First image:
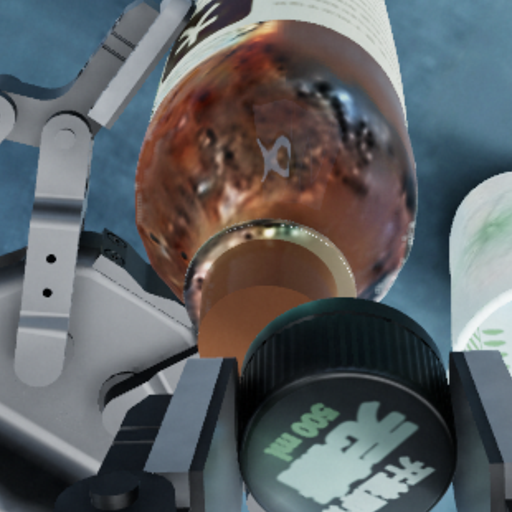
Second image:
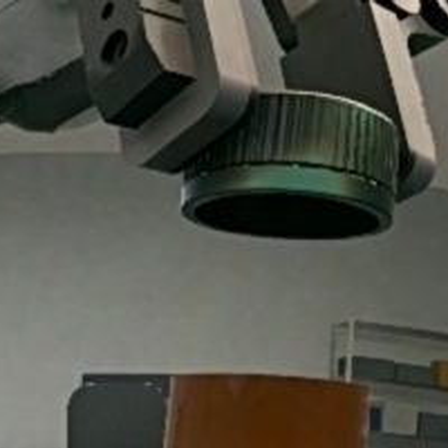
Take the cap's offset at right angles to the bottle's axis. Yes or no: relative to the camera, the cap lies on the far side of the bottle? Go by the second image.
Yes
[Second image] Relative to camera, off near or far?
Far
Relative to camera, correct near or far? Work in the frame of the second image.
Near
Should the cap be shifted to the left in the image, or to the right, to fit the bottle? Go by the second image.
It should be shifted to the left.
